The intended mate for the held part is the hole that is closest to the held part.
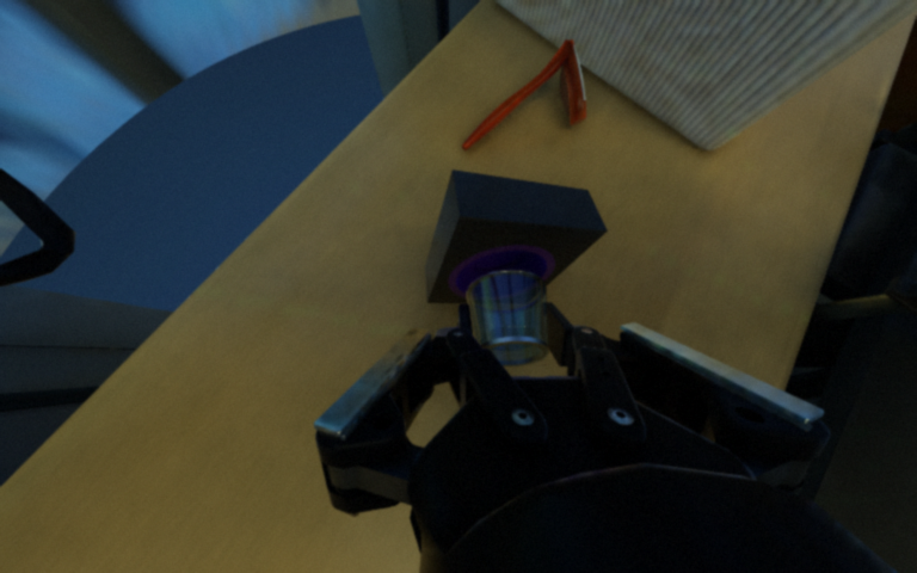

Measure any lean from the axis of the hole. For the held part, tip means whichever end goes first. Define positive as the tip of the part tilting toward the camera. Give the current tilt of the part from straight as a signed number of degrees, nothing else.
-8

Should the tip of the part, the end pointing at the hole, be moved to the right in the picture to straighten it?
No

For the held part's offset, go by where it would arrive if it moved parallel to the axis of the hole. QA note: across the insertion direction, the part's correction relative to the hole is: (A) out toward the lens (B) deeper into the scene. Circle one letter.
A
